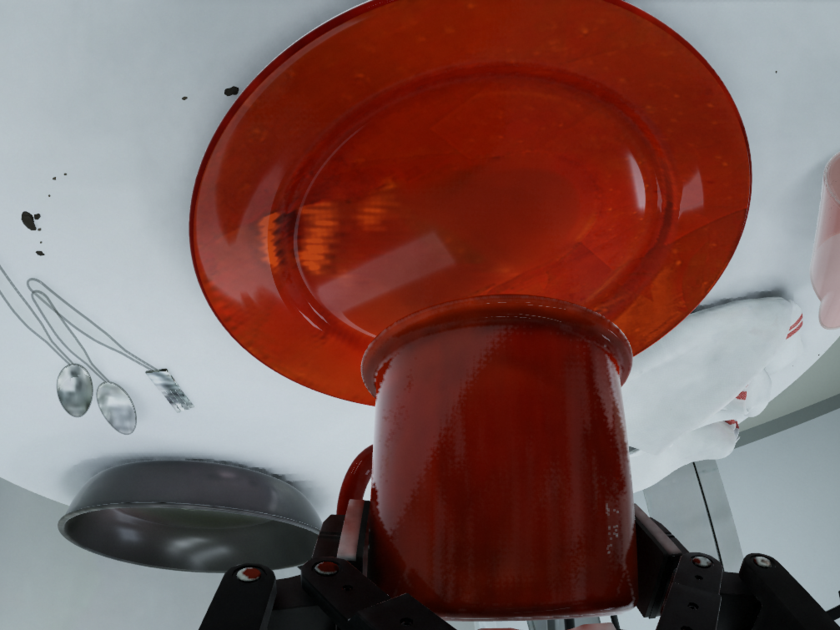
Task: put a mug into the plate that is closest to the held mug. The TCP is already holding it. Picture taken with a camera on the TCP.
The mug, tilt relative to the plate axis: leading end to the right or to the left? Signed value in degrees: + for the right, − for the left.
+9
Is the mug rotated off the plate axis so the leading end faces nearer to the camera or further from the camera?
Nearer
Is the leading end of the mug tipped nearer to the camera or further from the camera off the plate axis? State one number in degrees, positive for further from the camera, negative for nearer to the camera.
-2
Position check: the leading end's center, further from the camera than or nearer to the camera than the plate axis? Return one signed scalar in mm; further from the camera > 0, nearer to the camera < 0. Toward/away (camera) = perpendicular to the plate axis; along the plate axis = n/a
-17.5
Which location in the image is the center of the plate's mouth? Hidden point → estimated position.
(472, 264)
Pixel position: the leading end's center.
(497, 372)
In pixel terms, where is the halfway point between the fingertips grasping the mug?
(490, 515)
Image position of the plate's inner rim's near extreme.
(395, 12)
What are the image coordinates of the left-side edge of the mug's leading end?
(369, 384)
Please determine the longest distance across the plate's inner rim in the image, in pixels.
519 px
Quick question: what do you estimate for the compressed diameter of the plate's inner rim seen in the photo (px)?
381 px
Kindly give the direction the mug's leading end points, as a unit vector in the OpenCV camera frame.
[0.04, -0.91, 0.41]
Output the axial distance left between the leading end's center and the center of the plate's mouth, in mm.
67.1 mm
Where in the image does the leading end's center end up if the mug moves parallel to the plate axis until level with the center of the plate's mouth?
(463, 237)
